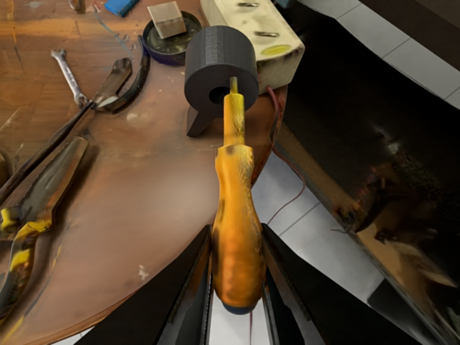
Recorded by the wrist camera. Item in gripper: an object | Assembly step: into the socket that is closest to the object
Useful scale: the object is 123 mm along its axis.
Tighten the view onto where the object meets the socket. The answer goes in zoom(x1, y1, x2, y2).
zoom(190, 0, 370, 180)
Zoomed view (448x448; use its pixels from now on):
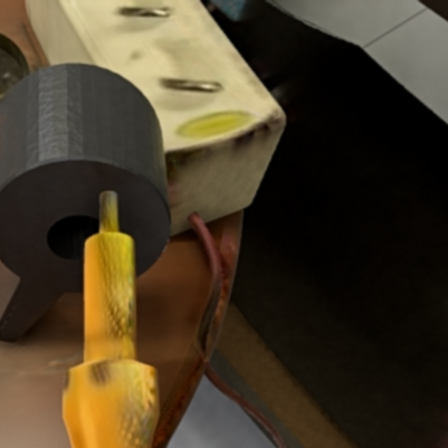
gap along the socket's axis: 4 mm
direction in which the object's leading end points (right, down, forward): [-0.02, -1.00, 0.03]
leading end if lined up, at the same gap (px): (79, 251)
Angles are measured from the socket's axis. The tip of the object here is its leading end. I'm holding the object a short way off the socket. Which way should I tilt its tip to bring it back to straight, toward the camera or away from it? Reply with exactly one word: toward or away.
away
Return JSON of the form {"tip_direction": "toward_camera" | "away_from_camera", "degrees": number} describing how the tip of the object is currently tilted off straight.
{"tip_direction": "toward_camera", "degrees": 14}
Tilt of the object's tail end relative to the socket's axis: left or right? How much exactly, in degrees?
1 degree left
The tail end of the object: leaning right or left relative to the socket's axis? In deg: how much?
1 degree left
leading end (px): (108, 196)
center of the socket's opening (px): (79, 240)
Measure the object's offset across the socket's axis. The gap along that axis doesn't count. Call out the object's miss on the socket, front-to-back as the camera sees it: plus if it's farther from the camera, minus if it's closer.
-18 mm
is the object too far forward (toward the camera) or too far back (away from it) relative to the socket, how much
too far forward, 18 mm
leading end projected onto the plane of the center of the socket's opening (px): (108, 183)
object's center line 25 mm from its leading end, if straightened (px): (113, 292)
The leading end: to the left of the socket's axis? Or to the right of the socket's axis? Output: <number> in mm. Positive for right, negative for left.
8
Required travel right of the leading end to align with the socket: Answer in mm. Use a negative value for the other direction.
-8
